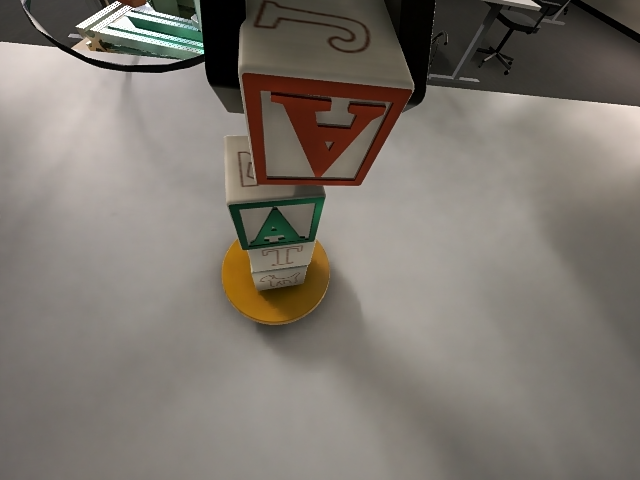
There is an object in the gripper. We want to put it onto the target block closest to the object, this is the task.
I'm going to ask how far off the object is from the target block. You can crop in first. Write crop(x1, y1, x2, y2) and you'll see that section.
crop(120, 0, 480, 360)
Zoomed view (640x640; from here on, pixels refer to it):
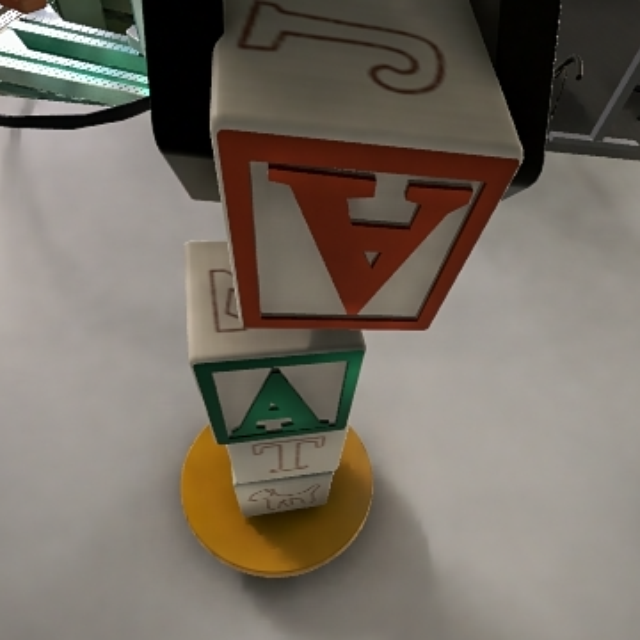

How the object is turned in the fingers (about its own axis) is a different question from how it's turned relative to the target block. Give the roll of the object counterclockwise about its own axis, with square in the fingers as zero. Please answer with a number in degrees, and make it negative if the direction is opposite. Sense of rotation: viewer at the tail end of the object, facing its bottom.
0

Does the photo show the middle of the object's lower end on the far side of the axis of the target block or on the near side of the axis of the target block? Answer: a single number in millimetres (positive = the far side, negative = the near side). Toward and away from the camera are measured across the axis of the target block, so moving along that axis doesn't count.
+0.3

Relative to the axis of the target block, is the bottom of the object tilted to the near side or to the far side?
far side

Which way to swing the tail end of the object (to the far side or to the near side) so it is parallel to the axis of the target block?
far side

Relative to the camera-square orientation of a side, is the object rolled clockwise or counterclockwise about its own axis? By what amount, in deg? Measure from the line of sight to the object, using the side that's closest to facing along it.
counterclockwise, 11 degrees

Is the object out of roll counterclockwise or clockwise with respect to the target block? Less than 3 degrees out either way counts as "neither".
clockwise

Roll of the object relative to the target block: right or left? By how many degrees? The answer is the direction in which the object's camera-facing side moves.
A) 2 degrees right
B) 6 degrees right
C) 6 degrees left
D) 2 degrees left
C

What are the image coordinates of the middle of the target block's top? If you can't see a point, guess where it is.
(271, 290)

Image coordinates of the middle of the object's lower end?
(331, 257)

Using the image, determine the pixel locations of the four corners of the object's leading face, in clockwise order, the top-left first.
(240, 187), (403, 199), (429, 333), (240, 331)

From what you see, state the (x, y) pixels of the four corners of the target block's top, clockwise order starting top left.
(181, 237), (335, 235), (369, 348), (186, 363)

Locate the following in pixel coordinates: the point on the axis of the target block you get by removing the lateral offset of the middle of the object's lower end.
(269, 253)

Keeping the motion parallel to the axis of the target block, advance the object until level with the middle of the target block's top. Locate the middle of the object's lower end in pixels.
(327, 293)

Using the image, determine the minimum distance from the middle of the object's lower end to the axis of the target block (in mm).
10.3 mm
